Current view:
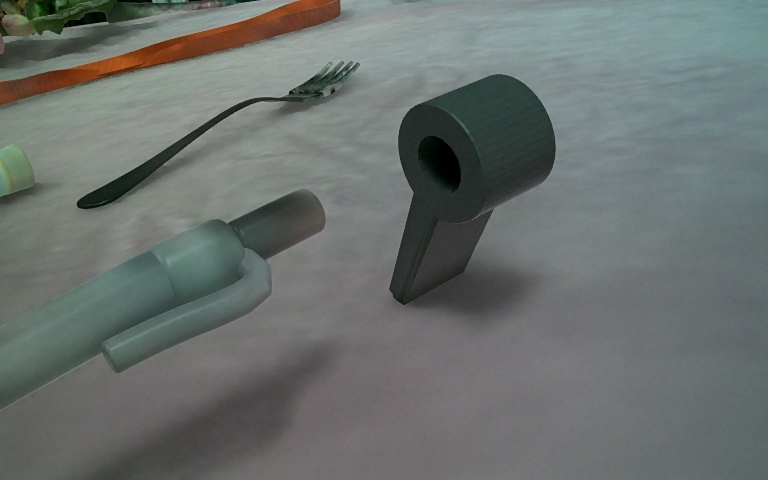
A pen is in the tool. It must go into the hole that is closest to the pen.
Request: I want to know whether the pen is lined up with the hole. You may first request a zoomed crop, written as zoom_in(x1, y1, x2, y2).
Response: zoom_in(80, 0, 550, 470)
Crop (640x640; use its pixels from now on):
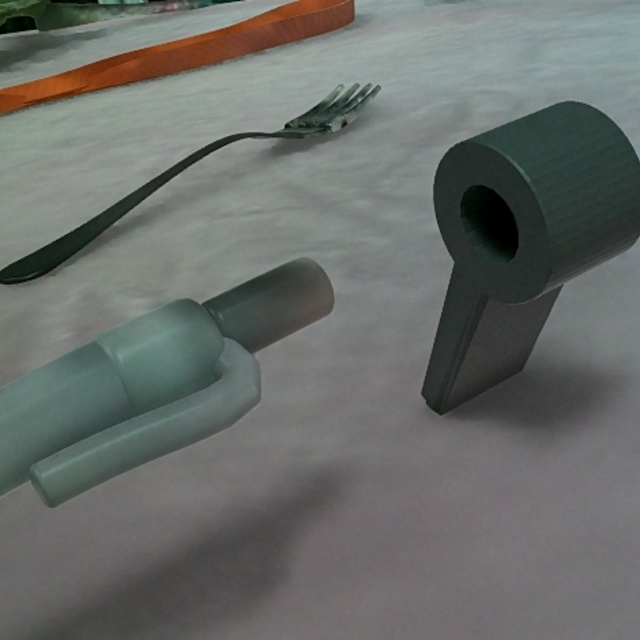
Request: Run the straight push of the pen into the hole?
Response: No. Swing the pen's tail end 3° up in the image, pivoting on its leading end. Shift the pen 0.3 cm down in the image and 0.4 cm toward the camera. Then slide it straight in.
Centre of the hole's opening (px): (488,224)
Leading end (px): (319,282)
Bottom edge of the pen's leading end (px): (334,312)
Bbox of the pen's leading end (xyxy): [299, 253, 339, 311]
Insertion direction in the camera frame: [0.77, -0.38, 0.52]
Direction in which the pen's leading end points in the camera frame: [0.75, -0.44, 0.50]
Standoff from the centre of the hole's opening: 3.3 cm
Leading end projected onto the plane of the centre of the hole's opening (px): (468,216)
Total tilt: 4°
